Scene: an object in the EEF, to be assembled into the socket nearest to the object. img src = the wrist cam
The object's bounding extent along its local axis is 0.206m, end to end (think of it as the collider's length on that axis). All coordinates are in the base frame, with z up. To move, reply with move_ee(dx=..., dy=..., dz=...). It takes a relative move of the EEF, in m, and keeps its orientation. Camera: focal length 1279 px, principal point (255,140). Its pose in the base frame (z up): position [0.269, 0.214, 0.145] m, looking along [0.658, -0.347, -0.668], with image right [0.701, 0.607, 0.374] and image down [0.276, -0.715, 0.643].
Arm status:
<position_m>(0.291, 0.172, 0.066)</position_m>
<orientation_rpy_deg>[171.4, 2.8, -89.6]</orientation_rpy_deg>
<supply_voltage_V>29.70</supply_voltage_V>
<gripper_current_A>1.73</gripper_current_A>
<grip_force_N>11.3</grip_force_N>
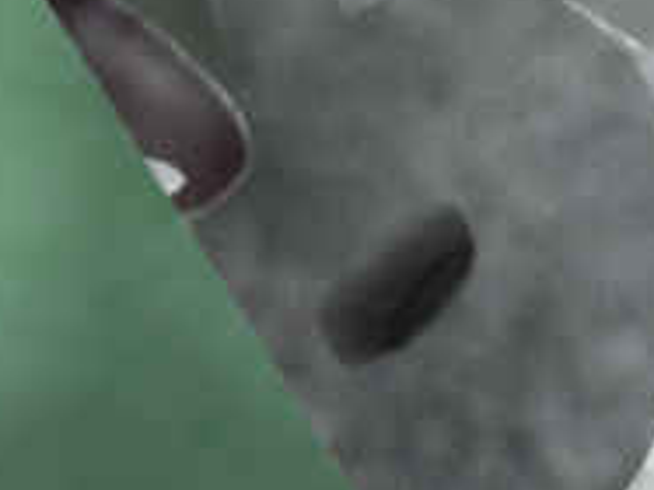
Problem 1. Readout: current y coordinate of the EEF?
0.172
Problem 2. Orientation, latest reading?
[171.4, 2.8, -89.6]
